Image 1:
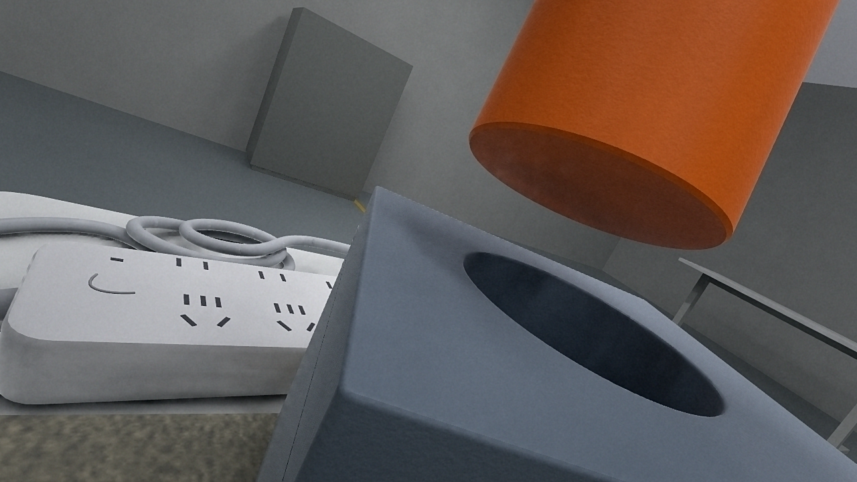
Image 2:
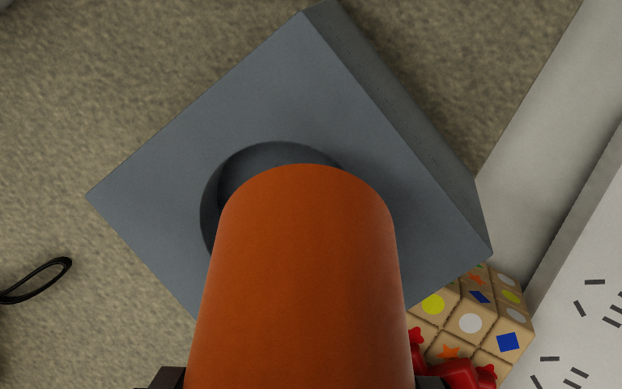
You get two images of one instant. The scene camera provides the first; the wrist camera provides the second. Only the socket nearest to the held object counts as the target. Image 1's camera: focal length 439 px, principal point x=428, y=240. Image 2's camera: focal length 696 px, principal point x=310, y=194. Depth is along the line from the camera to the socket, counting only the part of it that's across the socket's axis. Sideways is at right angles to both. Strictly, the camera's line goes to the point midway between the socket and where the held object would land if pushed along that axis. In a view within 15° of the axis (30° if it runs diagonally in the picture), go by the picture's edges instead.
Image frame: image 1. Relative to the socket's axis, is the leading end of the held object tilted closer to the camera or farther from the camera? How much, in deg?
Closer, 16°
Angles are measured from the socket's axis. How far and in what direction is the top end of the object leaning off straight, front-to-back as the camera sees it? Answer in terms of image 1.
16° away from the camera
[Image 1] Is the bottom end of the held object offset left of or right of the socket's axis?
Left
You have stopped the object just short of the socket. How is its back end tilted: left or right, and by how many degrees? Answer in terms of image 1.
Left, 4°
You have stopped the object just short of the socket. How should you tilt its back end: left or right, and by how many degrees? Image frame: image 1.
Right, 4°
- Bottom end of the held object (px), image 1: x=583, y=194
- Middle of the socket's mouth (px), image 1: x=584, y=317
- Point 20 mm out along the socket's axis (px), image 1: x=637, y=227
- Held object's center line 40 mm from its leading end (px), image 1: x=672, y=7
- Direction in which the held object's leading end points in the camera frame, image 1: [-0.44, 0.90, -0.04]
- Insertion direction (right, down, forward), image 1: [-0.41, 0.88, 0.24]
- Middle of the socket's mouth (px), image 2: x=282, y=224
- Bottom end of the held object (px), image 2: x=306, y=237
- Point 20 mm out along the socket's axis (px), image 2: x=269, y=249
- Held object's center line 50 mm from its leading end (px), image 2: x=300, y=377
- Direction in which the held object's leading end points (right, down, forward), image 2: [0.02, -0.55, 0.84]
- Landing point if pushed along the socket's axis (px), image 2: x=316, y=211
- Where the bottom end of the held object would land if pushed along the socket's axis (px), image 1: x=530, y=291
